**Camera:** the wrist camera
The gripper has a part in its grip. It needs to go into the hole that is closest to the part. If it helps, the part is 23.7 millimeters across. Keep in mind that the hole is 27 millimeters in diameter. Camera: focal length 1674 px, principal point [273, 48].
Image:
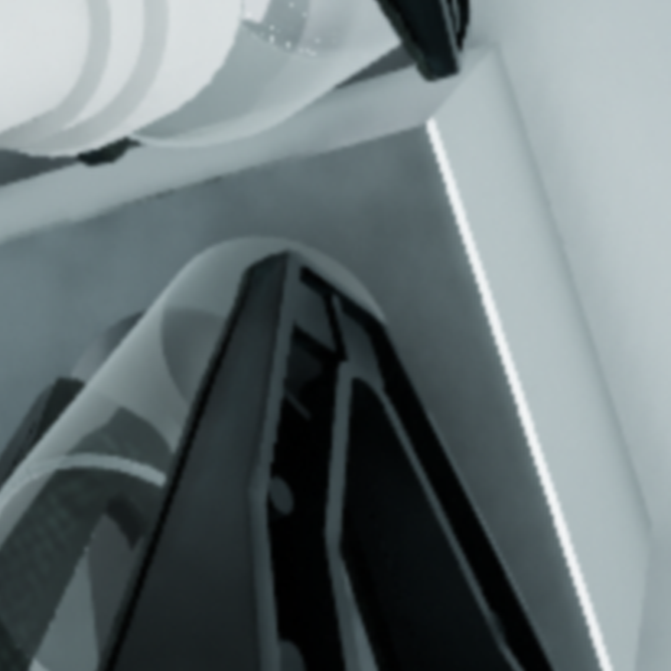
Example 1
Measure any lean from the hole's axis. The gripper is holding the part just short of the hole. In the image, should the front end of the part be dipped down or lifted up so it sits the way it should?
down
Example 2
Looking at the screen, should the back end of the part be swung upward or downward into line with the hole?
upward
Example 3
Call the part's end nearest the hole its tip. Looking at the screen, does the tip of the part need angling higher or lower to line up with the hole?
Lower
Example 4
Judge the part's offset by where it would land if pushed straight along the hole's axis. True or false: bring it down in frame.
True
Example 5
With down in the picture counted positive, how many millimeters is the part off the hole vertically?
-12 mm
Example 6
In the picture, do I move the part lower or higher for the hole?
Move it lower in the picture.
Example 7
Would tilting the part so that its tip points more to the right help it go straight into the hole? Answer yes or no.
no
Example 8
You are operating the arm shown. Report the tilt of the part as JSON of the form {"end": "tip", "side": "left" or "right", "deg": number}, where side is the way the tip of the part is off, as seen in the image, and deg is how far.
{"end": "tip", "side": "right", "deg": 2.2}
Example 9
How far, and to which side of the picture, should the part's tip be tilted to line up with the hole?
2.2° to the left
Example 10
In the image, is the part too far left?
No
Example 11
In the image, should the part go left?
Yes
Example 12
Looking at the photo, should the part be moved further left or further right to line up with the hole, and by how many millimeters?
Further left, 11 mm
